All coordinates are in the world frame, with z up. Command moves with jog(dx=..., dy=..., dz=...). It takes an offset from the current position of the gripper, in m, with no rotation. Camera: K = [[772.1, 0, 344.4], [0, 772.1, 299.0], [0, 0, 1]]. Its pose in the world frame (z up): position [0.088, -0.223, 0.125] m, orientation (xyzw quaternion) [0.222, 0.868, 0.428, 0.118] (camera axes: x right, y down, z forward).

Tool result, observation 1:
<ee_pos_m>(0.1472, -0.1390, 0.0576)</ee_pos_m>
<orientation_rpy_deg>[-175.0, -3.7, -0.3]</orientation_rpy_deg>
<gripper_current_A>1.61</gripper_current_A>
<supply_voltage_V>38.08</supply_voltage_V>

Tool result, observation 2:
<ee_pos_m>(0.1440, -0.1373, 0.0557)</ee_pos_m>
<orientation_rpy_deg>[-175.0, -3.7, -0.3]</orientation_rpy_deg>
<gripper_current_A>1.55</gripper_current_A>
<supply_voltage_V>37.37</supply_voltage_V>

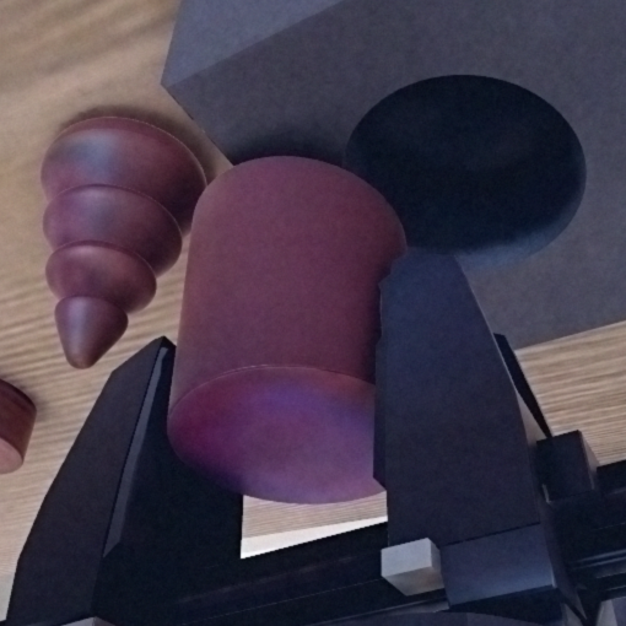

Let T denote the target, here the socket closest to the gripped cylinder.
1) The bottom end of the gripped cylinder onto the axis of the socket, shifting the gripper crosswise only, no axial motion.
jog(dx=-0.0286, dy=0.0053, dz=0.0000)
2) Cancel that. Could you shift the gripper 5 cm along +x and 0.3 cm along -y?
jog(dx=0.0500, dy=-0.0030, dz=0.0000)
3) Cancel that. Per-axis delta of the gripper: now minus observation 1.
(-0.0032, 0.0017, -0.0019)
